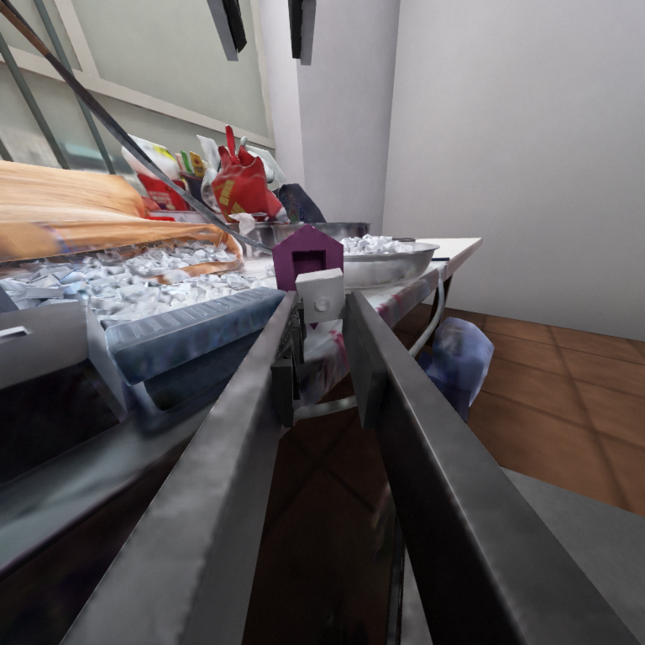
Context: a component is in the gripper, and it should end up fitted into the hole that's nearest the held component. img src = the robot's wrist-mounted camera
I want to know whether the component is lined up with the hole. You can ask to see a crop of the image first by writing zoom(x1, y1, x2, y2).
zoom(250, 220, 370, 340)
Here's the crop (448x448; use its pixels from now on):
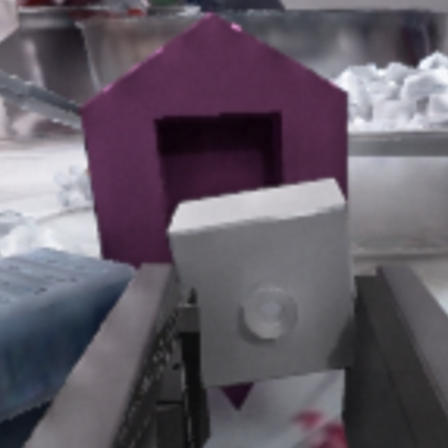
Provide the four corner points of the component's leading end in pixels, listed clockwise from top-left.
(179, 202), (333, 177), (349, 321), (209, 342)
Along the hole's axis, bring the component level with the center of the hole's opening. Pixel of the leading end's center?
(237, 205)
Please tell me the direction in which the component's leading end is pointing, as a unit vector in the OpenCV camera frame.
[-0.02, -0.46, 0.89]
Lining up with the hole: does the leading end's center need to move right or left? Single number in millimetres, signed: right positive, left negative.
-2
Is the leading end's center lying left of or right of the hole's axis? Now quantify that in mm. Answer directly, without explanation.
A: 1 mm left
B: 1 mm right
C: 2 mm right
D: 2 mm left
C
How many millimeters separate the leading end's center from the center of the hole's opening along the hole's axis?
Hard to tell when looking along the axis: probably 29 to 42 mm. A look from the side would help.
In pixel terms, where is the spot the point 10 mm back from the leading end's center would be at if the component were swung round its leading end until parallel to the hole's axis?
(281, 289)
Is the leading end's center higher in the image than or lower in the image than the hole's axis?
lower
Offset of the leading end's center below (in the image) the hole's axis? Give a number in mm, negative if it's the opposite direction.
4
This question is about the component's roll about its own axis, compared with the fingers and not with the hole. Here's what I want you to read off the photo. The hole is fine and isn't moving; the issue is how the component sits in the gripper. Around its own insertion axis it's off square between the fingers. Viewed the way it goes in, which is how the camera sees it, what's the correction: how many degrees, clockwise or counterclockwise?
10 degrees clockwise
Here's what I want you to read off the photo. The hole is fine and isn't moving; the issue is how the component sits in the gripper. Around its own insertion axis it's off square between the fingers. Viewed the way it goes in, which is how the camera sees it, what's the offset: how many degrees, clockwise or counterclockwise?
10 degrees counterclockwise
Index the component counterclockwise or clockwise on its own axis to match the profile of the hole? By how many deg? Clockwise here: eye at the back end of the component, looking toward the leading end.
7° clockwise
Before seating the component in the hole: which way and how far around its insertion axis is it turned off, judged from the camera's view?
counterclockwise 7°
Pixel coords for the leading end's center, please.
(268, 264)
